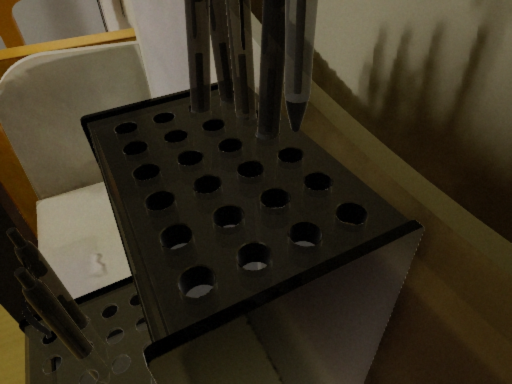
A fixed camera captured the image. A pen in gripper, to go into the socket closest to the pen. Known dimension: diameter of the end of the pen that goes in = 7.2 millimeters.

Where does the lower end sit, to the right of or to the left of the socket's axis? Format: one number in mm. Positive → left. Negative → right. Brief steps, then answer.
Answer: Lower end at [295, 130], socket at [290, 154]
Gap along the axis ≈ 8.3 mm
Pushed straight in, it lands at [294, 147]
Its miss has a component of 3.8 px right
Scale that way ≈ 2.31 px/mm
Offset = 3.8 / 2.31 = 1.6 mm
=> -1.6

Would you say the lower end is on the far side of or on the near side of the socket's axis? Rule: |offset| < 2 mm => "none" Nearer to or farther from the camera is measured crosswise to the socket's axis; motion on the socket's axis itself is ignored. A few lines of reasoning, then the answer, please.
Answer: Lower end at [295, 130], socket at [290, 154]
Gap along the axis ≈ 8.3 mm
Pushed straight in, it lands at [294, 147]
Its miss has a component of 7.8 px to the far side
Scale that way ≈ 1.31 px/mm
Offset = 7.8 / 1.31 = 6.0 mm
=> Far side

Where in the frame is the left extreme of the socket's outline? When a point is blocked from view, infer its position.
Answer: [277, 154]

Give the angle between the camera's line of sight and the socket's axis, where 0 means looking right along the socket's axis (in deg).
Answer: 55 degrees

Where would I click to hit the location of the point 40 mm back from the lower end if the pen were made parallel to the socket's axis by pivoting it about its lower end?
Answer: [300, 32]

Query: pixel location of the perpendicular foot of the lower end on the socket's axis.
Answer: [291, 138]
